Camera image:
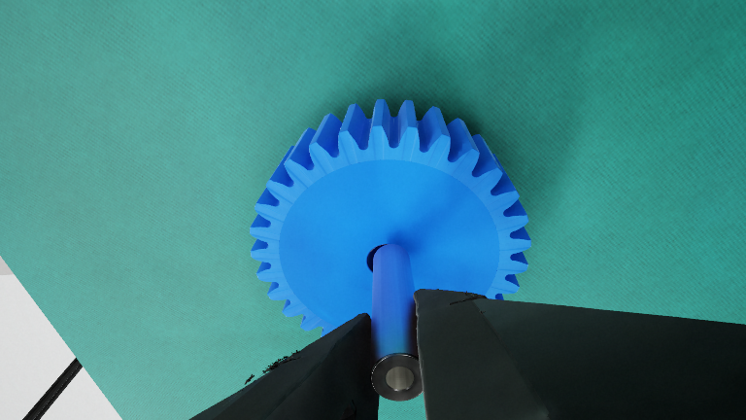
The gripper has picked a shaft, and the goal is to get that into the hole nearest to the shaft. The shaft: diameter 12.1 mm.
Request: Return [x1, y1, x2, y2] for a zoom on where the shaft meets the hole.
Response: [270, 150, 500, 380]
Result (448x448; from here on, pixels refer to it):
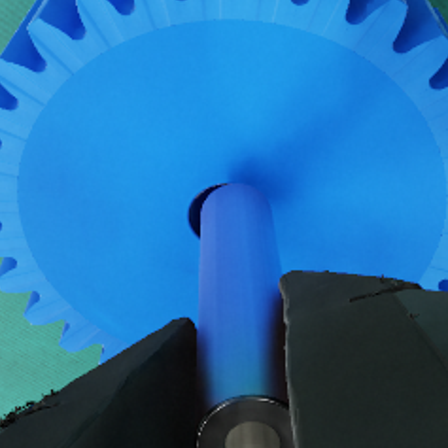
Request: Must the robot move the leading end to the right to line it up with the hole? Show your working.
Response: Leading end at (236, 215), hole at (229, 217)
Gap along the axis ≈ 5.9 mm
Pushed straight in, it lands at (236, 194)
Its miss has a component of 7.3 px to the right
Scale that way ≈ 5.61 px/mm
Offset = 7.3 / 5.61 = 1.3 mm
So: no
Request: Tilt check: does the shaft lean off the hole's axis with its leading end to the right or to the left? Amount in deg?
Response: left, 2°
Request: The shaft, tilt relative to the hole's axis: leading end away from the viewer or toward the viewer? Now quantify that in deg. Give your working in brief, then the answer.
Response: If it were straight, the shaft would be seen about 37° from end-on
It's seen about 26° from end-on
Its back end leans 37 - 26 = 11° toward the viewer, so its leading end points away from the viewer
So: away, 11°
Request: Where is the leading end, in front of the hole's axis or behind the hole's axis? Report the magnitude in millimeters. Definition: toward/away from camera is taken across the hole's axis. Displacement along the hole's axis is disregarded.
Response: in front, 5.1 mm
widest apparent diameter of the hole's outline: 76 px
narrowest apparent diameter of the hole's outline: 62 px
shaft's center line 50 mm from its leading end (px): (251, 423)
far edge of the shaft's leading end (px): (236, 246)
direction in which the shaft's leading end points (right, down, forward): [0.01, -0.32, 0.95]
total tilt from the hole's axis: 11°
